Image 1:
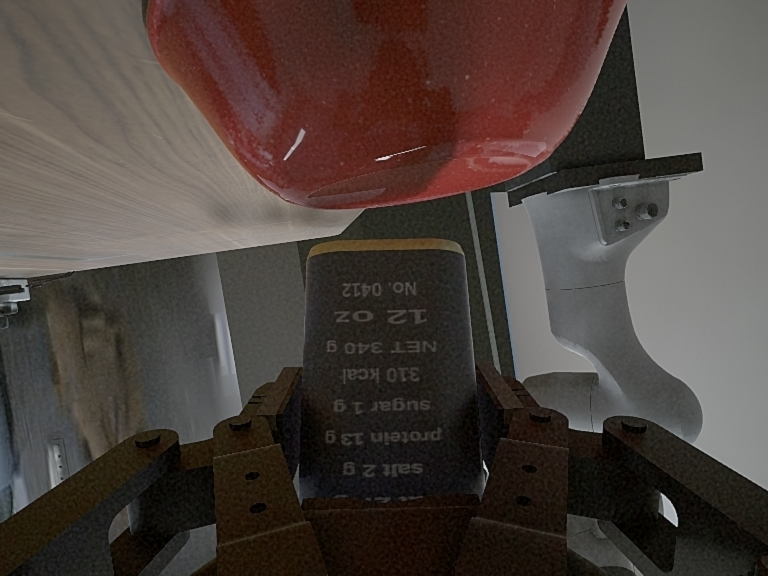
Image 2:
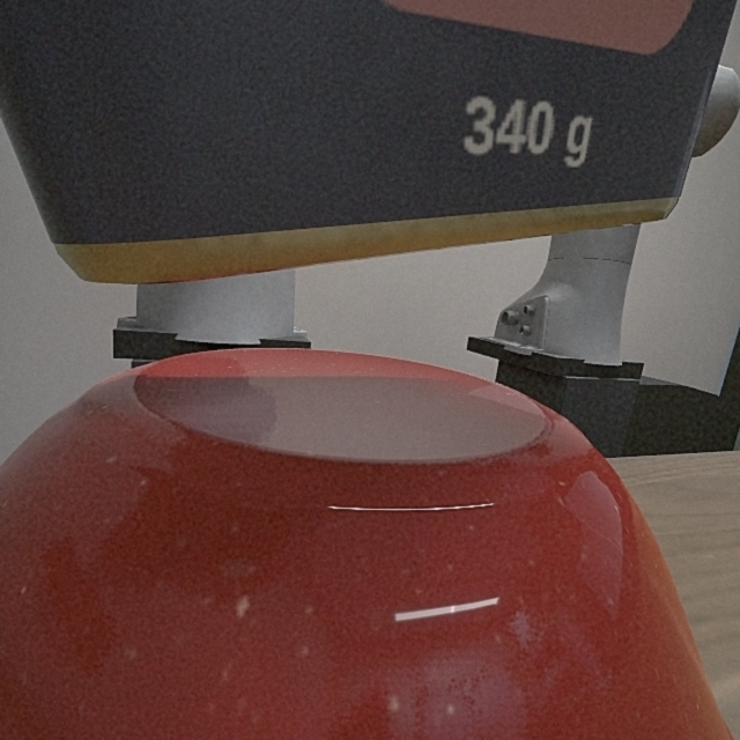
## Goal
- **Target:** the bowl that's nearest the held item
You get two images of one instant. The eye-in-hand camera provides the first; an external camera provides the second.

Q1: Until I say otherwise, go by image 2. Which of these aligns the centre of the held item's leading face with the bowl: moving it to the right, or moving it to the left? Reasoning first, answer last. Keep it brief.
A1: Leading end at (404, 234), bowl at (350, 381)
Gap along the axis ≈ 30.3 mm
Pushed straight on, it lands at (383, 401)
Its miss has a component of 35.1 px to the right
Scale that way ≈ 4.84 px/mm
Offset = 35.1 / 4.84 = 7.3 mm
Answer: left

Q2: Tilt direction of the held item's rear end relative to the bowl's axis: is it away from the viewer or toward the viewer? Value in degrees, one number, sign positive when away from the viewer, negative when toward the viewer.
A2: -14

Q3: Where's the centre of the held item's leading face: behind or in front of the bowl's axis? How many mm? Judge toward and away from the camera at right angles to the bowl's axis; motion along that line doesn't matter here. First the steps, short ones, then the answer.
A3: Image 2: leading end at (404, 234), bowl at (350, 381)
Image 1: leading end at (384, 275), bowl at (414, 187)
Let g be the gap along the axis, d the offset away from image 2's camera, and s the offset to the right in image 2
s ≈ 7.2 mm
In image 2 it looks 26.3 mm out along the axis: 0.97 g + 0.22 d - 0.01 s = 26.3
In image 1 it looks -15.5 mm across the axis (right is positive): 0.81 d - 0.59 s = -15.5
Solving: g = 30.3 mm, d = -13.9 mm
Answer: 13.9 mm in front

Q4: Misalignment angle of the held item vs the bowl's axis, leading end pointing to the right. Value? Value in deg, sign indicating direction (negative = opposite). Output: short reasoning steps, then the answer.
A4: Leading end at (404, 234)
20 mm back along its center line: (402, 96)
If it were straight, that would be at (419, 107)
The difference has a component of 19.3 px to the left
At about 6.31 px/mm, that's 19.3 / 6.31 = 3.1 mm
Its rear end leans asin(3.1 / 20) = 9° that way, so its leading end points to the right
Answer: 9
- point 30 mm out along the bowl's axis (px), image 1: (425, 268)
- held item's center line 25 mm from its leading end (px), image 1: (386, 342)
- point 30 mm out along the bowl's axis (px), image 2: (364, 242)
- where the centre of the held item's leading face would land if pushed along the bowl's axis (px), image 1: (372, 193)
